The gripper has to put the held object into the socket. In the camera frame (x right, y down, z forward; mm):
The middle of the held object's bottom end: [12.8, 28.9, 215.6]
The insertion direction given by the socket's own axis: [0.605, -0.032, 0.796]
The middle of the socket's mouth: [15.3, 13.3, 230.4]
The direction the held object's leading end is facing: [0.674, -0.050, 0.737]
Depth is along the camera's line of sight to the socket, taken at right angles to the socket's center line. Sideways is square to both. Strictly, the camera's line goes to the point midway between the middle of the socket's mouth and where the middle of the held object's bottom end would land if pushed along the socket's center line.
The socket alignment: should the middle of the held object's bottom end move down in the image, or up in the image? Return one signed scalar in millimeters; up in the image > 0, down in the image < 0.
16
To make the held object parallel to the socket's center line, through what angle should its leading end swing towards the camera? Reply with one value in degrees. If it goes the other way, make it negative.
-5
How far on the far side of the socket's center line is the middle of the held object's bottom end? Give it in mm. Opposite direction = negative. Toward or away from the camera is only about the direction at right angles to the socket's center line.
-4
